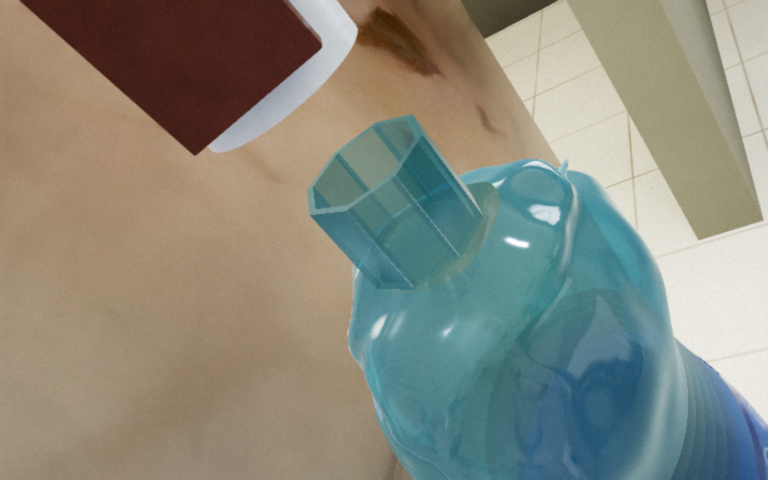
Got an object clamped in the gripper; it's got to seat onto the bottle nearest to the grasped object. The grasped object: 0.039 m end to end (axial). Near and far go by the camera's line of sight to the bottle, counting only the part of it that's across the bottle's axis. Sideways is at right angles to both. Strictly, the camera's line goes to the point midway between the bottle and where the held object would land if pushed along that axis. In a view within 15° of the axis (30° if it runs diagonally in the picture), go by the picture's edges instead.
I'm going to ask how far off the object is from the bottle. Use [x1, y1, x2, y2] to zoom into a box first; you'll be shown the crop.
[120, 0, 490, 370]
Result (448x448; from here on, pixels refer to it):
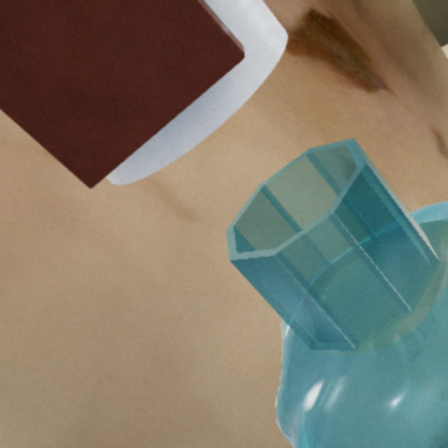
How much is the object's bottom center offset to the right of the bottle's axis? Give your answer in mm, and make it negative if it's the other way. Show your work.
Bottom at [195, 104], bottle at [292, 198]
Gap along the axis ≈ 19.4 mm
Pushed straight on, it lands at [280, 206]
Its miss has a component of 14.5 px to the left
Scale that way ≈ 6.9 px/mm
Offset = 14.5 / 6.9 = 2.1 mm
Final answer: -2.1
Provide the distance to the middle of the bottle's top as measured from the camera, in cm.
12.9 cm
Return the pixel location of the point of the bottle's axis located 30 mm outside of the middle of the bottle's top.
[155, 31]
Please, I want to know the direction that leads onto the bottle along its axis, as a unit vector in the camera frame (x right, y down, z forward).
[0.57, 0.66, 0.48]
